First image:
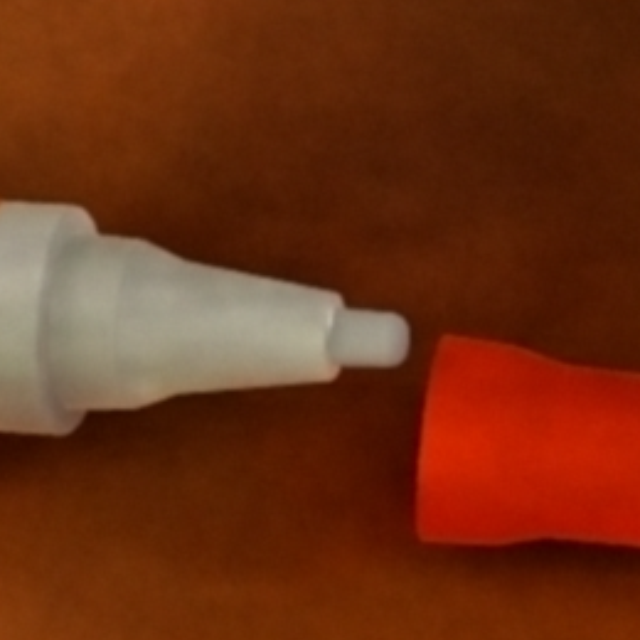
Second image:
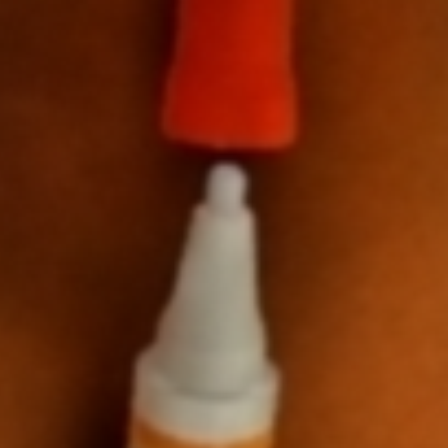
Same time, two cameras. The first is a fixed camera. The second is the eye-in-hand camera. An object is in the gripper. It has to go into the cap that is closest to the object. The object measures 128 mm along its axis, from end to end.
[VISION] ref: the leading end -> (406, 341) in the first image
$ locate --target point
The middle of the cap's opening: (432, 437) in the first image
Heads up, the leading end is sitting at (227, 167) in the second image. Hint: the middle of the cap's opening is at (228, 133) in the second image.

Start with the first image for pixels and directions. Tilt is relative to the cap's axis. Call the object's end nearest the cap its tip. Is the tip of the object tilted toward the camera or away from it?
toward
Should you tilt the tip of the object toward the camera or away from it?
away
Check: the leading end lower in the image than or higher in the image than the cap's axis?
higher
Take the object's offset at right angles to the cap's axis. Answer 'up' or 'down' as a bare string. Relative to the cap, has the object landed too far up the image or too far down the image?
up
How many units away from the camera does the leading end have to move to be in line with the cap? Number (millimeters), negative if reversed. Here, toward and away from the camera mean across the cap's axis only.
+7
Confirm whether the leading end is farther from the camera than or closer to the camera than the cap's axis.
closer
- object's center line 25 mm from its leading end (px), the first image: (57, 319)
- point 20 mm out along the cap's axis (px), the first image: (155, 407)
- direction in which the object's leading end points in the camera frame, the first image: [0.99, 0.06, -0.13]
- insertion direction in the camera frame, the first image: [0.99, 0.11, -0.05]
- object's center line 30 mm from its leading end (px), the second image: (203, 415)
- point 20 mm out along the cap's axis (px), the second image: (217, 301)
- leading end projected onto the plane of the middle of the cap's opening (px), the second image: (228, 151)
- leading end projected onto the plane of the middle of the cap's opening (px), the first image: (431, 343)
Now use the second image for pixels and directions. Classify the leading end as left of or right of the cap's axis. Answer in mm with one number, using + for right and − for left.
0
